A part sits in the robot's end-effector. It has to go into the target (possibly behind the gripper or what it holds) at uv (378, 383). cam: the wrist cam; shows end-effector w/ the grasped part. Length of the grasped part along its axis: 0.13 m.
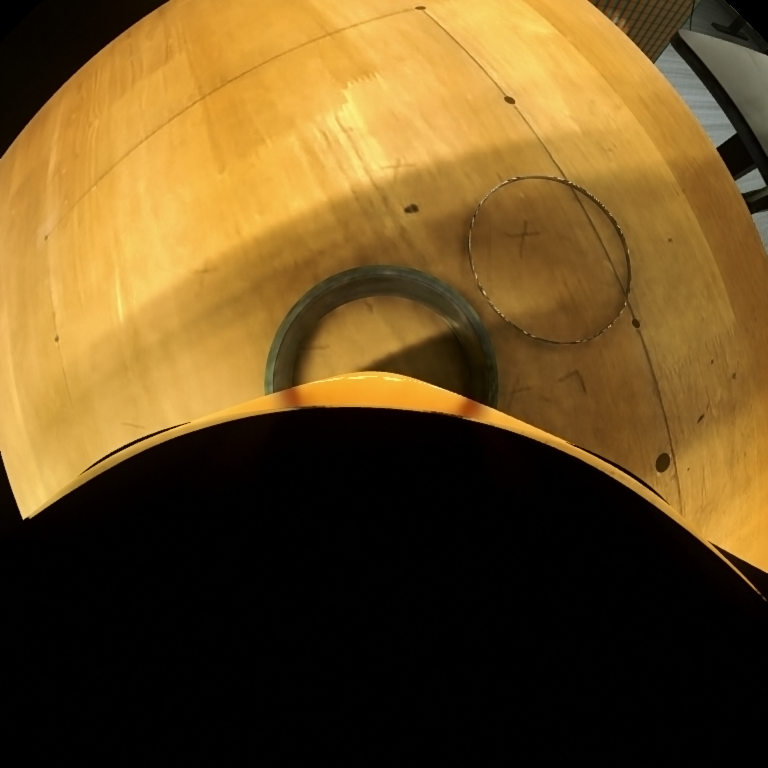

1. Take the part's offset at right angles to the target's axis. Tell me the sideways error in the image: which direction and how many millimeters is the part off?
Left, 1 mm
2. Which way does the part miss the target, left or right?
left
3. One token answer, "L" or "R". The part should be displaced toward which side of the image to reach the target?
R
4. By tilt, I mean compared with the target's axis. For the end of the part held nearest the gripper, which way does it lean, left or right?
right
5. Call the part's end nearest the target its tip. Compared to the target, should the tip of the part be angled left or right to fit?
Right.
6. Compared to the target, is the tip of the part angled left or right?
Left.
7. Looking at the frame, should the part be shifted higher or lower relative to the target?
Higher
